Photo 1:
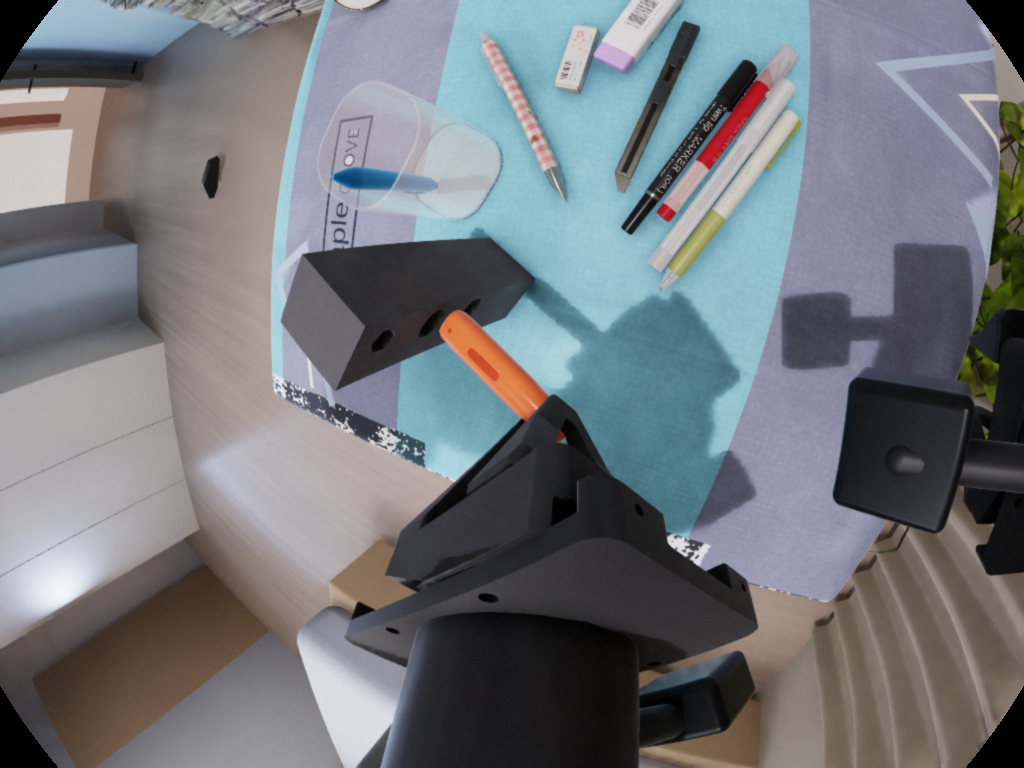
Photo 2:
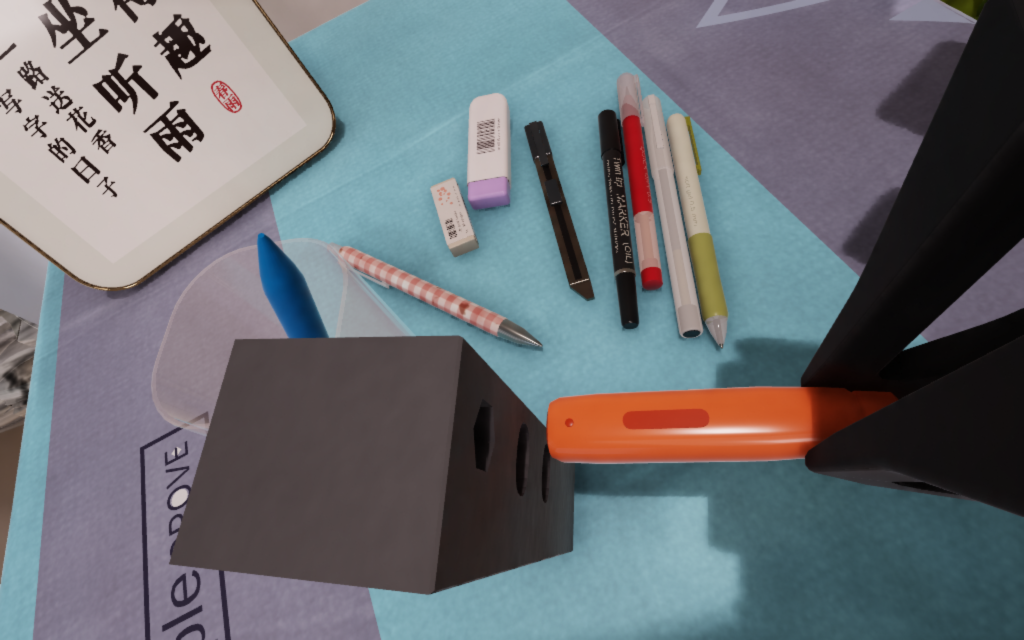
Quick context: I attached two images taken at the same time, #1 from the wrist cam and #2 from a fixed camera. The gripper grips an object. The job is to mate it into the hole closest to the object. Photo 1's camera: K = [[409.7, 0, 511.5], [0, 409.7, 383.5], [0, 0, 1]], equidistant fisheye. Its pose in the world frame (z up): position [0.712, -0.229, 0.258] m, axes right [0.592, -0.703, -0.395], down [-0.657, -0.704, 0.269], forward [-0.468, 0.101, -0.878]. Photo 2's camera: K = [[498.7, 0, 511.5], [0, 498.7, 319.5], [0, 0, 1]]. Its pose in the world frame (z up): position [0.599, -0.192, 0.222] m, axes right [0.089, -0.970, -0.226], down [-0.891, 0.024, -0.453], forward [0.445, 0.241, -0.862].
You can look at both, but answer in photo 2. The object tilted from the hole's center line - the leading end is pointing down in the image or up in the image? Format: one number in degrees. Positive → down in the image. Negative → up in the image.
3

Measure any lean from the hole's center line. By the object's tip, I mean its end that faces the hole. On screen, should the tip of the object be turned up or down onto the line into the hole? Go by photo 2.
up
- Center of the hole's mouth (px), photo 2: (523, 458)

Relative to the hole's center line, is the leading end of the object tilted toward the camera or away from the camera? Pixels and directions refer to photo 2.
Away
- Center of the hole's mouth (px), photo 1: (431, 323)
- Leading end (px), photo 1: (448, 320)
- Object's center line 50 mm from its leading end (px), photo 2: (777, 422)

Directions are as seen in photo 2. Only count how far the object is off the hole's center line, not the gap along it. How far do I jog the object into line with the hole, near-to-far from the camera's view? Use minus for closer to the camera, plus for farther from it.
-1.7 mm
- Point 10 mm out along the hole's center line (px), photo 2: (564, 460)
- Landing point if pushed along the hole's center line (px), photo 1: (440, 311)
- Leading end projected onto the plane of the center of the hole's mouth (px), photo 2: (525, 429)
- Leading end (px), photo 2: (549, 429)
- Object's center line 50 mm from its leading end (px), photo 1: (528, 399)
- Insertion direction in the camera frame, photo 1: [-0.70, -0.70, 0.10]
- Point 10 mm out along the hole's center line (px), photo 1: (446, 338)

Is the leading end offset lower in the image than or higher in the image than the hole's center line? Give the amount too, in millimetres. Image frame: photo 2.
Higher, 7.0 mm
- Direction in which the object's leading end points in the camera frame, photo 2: [-0.96, 0.09, 0.28]
